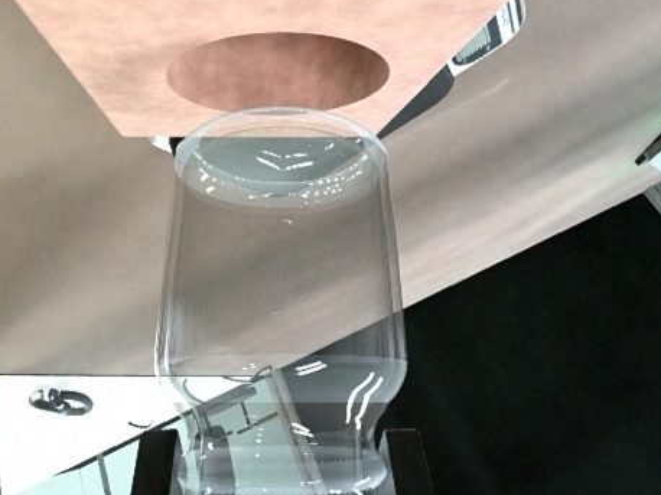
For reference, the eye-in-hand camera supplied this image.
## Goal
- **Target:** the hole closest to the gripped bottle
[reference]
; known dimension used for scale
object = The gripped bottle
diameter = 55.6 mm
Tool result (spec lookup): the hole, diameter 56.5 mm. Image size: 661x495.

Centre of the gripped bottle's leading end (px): (282, 151)
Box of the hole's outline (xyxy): [166, 32, 389, 115]
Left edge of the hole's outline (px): (168, 84)
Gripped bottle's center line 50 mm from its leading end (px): (281, 350)
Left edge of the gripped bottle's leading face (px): (186, 151)
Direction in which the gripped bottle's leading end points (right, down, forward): [0.00, -0.90, 0.43]
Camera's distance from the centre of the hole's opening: 13.5 cm
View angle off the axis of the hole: 69°
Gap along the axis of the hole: 16.1 mm
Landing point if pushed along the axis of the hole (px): (280, 94)
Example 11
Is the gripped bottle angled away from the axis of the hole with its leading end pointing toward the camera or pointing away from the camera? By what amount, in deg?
Away, 12°
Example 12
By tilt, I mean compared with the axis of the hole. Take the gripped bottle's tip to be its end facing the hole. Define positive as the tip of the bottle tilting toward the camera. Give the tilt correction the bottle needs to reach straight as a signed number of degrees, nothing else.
12
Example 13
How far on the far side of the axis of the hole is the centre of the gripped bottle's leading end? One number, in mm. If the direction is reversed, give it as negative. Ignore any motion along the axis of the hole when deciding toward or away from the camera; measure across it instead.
9.1
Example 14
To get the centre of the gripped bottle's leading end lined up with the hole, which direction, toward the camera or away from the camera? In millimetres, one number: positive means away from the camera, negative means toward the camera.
-9.1
